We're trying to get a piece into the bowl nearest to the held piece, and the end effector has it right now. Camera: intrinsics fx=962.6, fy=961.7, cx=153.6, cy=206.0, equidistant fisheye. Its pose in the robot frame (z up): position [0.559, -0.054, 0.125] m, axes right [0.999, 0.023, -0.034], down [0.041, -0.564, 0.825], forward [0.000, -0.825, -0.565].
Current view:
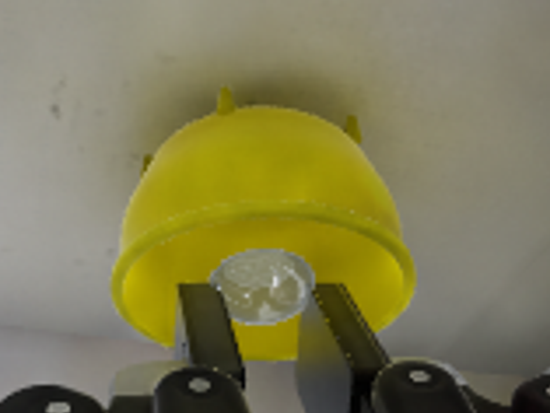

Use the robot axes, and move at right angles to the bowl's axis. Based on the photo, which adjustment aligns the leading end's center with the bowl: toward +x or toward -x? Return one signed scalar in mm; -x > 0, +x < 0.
-2.4
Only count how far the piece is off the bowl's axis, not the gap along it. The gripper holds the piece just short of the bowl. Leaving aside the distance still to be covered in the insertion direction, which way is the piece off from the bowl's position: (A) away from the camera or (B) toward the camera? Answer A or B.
B
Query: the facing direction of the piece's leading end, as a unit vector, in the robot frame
[-0.05, 0.02, -1.00]
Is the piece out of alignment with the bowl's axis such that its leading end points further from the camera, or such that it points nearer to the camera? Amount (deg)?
nearer, 1 deg
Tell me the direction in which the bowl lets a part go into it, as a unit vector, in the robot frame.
[0.00, 0.00, -1.00]
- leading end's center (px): [260, 268]
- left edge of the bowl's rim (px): [122, 301]
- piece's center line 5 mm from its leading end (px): [263, 293]
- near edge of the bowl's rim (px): [260, 219]
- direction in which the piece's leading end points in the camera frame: [-0.02, -0.83, 0.55]
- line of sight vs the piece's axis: 61 deg
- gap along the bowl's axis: 2.9 mm
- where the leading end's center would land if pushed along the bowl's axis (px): [260, 255]
